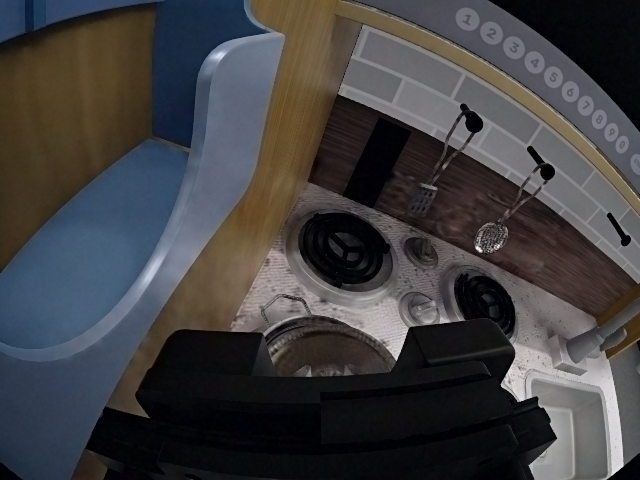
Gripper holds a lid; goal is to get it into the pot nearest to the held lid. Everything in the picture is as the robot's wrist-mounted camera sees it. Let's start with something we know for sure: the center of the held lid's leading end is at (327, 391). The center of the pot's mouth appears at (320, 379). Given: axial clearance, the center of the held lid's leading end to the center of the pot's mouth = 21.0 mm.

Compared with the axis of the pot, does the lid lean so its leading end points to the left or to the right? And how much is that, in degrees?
Right, 16.5°
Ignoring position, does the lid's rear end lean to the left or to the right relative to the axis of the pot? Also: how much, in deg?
Left, 16.5°
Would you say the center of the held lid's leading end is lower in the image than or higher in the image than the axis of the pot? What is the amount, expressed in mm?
Lower, 13 mm
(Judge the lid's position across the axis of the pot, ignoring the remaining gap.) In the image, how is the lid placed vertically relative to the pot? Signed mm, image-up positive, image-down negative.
-13 mm
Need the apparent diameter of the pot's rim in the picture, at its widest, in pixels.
141 px
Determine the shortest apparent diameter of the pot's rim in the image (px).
130 px
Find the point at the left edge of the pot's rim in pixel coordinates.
(247, 371)
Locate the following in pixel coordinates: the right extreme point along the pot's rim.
(385, 382)
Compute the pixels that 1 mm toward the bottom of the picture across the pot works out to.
1.4
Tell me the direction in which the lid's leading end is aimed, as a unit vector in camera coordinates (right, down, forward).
[0.00, 0.70, 0.71]
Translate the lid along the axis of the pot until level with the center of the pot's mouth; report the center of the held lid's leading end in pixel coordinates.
(318, 398)
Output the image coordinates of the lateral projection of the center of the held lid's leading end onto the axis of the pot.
(330, 371)
